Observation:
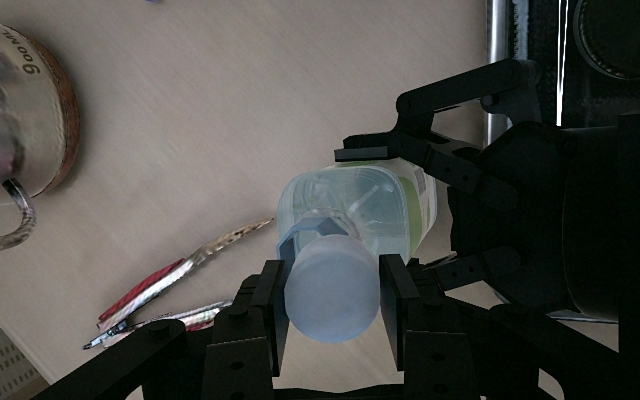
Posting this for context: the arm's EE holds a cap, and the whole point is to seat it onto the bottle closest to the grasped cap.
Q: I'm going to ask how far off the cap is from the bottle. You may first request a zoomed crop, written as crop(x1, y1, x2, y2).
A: crop(220, 150, 470, 400)
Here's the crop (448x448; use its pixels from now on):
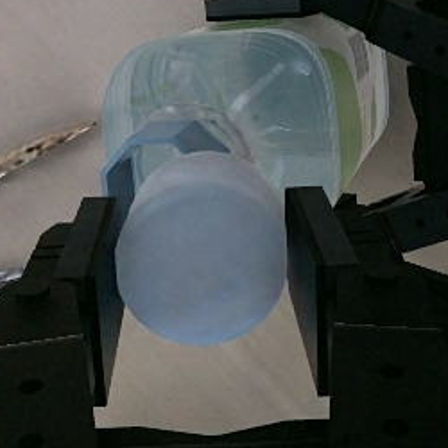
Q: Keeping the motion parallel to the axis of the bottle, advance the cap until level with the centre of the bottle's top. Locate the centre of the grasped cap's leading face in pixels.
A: [217, 212]
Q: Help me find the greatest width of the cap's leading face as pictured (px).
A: 158
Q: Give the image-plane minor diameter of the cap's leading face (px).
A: 148
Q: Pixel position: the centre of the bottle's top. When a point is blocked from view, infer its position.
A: [157, 194]
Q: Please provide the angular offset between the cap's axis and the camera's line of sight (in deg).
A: 22
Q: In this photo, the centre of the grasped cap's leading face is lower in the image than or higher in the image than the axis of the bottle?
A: lower
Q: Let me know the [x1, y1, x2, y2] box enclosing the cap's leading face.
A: [128, 150, 286, 299]
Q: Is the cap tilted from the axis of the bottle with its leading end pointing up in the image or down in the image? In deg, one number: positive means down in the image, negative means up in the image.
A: 0
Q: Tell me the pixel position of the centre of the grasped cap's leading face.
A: [207, 226]
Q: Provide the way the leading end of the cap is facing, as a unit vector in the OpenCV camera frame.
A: [0.01, -0.21, 0.98]
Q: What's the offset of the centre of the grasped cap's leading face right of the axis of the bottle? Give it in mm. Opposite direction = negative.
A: 14
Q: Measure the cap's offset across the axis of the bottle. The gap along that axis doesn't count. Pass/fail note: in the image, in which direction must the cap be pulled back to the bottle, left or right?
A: Left
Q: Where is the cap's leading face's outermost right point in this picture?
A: [286, 226]
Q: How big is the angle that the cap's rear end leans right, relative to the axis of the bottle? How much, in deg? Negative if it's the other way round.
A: 16
